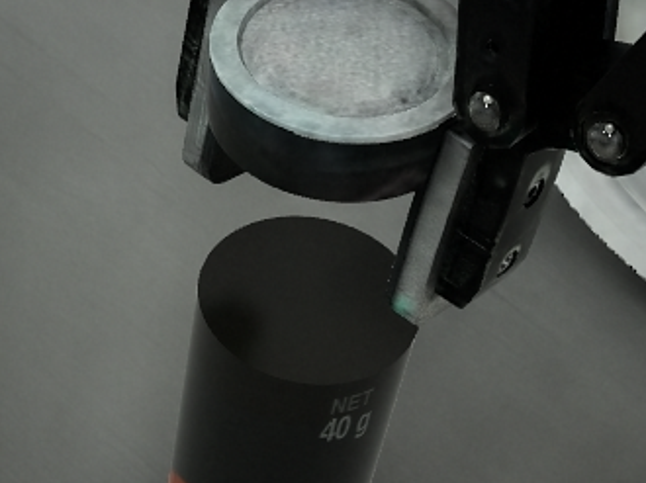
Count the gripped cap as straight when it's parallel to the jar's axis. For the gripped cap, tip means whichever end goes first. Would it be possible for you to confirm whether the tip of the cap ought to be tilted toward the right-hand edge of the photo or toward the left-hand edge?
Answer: It ought to be tilted toward the left-hand edge.
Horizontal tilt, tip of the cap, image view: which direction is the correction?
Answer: Left
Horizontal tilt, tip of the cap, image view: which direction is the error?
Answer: Right
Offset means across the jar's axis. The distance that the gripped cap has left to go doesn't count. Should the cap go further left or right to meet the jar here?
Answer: right
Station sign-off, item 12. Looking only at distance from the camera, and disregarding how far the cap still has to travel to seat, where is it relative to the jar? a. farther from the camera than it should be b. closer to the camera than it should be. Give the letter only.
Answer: b
